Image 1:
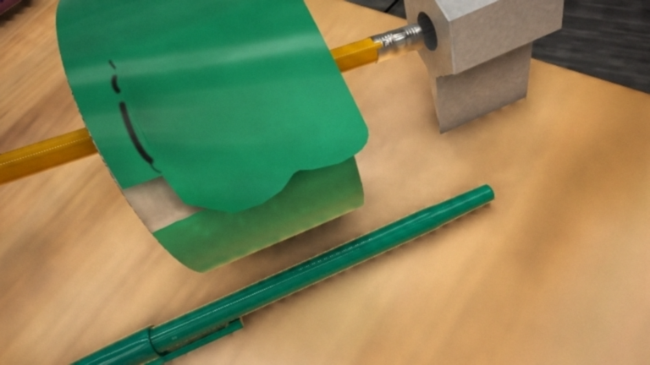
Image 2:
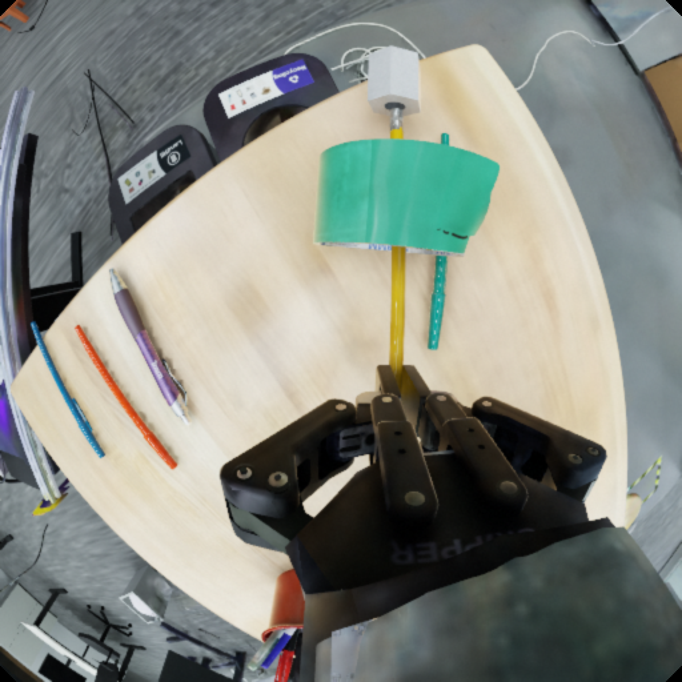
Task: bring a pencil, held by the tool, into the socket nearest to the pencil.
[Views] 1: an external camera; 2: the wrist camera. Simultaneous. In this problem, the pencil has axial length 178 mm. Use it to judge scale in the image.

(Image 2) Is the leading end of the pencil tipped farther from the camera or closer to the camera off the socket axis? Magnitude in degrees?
farther, 8 degrees
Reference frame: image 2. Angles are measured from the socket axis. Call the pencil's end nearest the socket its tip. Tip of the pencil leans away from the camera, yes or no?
Yes
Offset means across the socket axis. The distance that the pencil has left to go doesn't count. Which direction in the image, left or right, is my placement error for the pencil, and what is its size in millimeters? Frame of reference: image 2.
Right, 1 mm
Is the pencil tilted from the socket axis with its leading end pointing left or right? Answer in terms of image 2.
left
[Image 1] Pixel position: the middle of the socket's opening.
(427, 31)
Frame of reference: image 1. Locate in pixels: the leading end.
(417, 36)
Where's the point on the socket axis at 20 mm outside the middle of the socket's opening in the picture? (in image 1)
(366, 57)
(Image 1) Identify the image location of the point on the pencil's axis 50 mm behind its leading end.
(259, 87)
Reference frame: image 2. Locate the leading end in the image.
(396, 111)
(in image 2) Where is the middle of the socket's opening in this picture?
(394, 106)
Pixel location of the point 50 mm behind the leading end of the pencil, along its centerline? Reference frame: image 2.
(398, 187)
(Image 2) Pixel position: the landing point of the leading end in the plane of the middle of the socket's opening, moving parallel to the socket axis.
(396, 106)
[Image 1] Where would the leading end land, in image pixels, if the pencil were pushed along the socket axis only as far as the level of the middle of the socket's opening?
(428, 31)
